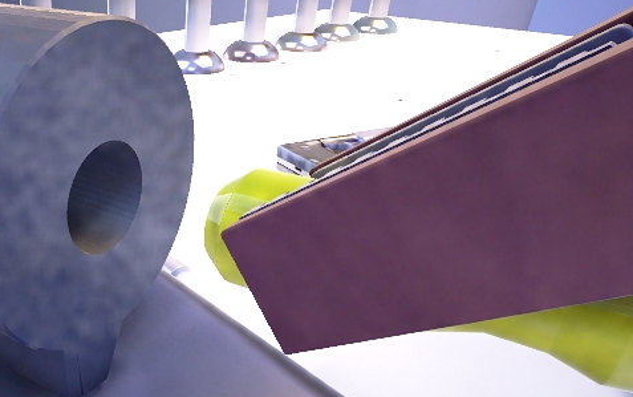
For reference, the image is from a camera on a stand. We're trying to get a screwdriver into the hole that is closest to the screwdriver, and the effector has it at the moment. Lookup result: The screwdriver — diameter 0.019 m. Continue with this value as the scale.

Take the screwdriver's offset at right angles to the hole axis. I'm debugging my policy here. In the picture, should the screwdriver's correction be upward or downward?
Downward
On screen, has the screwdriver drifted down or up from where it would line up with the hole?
Up
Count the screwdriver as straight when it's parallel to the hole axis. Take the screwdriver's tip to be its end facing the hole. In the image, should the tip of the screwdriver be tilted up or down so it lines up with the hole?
up
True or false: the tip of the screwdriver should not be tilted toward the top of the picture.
False
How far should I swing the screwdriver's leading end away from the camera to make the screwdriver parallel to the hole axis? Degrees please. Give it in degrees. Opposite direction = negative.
-2
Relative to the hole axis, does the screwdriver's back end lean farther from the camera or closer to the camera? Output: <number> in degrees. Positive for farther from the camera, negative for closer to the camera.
-2
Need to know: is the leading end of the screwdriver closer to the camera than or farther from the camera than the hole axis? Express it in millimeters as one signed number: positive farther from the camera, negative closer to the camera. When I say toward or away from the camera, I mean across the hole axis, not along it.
4.0
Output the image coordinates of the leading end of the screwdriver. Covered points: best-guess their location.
(224, 221)
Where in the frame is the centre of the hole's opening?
(107, 199)
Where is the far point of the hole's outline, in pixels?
(138, 208)
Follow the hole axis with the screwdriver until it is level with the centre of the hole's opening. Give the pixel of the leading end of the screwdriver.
(123, 190)
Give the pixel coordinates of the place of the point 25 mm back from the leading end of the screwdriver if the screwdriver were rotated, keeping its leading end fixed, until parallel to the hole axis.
(377, 267)
